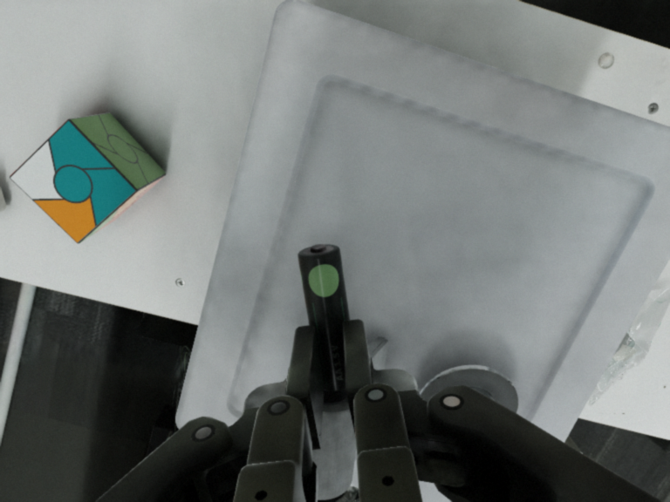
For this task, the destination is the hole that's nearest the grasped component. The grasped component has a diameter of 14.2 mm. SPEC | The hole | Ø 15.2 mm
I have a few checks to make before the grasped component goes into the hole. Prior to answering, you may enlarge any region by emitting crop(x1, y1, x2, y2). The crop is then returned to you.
crop(260, 240, 450, 430)
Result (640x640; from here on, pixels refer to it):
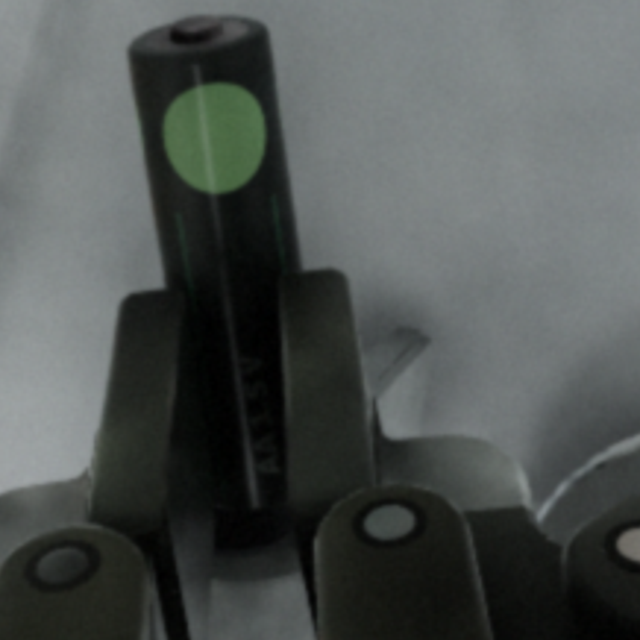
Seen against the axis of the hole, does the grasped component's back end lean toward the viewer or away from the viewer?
away
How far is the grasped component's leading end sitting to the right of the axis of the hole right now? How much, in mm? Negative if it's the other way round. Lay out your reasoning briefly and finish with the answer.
Leading end at [265, 479], hole at [228, 504]
Gap along the axis ≈ 3.3 mm
Pushed straight in, it lands at [262, 506]
Its miss has a component of 33.5 px to the right
Scale that way ≈ 9.41 px/mm
Offset = 33.5 / 9.41 = 3.6 mm
Final answer: 3.6
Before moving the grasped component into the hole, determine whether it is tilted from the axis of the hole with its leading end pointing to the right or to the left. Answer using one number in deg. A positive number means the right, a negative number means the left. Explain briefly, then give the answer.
Leading end at [265, 479]
50 mm back along its center line: [195, 28]
If it were straight, that would be at [315, 35]
The difference has a component of 120.4 px to the left
At about 10.34 px/mm, that's 120.4 / 10.34 = 11.6 mm
Its back end leans asin(11.6 / 50) = 13° that way, so its leading end points to the right
Final answer: 13
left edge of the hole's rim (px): [157, 496]
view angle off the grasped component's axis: 59°
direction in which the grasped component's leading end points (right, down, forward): [0.14, 0.95, 0.27]
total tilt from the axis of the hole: 14°
